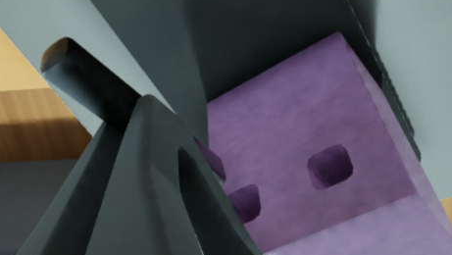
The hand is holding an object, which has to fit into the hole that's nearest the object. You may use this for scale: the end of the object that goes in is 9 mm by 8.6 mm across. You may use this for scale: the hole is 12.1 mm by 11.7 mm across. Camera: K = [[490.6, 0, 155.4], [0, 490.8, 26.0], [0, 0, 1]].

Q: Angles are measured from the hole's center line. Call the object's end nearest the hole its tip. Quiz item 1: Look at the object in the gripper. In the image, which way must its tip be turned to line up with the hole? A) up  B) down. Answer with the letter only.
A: B
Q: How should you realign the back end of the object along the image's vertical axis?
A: Tilt it up
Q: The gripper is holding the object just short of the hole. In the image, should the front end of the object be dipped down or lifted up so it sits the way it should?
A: down
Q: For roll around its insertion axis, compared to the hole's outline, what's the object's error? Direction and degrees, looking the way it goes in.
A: Counterclockwise 4°
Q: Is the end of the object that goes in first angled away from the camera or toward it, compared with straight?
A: away
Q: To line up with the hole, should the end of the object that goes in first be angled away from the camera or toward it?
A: toward
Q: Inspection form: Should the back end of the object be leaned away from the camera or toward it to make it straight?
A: The back end should be leaned 10° away from the camera.
